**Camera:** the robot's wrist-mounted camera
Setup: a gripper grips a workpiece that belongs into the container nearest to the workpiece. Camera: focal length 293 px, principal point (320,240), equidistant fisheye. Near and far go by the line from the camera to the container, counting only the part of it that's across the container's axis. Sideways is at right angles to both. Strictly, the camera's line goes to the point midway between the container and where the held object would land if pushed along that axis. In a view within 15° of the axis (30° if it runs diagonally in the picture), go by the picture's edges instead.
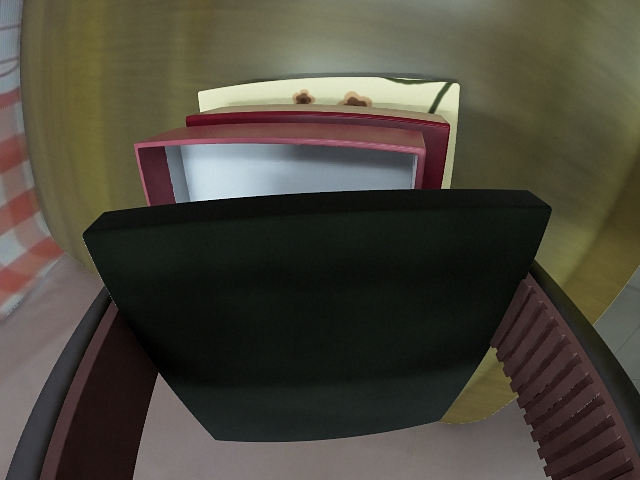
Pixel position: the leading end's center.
(327,354)

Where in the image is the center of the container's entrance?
(261,281)

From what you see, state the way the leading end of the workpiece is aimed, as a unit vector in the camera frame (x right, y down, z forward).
[-0.08, -0.53, 0.84]

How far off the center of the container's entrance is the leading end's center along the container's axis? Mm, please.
19.0 mm

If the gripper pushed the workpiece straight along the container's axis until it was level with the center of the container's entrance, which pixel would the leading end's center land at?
(345,300)

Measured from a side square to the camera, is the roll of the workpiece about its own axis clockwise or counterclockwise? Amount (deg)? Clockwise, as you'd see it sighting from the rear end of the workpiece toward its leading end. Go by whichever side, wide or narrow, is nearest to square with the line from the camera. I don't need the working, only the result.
4° clockwise

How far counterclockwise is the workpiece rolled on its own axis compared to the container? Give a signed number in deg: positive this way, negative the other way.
1

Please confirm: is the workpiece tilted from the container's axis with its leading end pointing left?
Yes

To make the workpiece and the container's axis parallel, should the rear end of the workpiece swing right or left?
Left
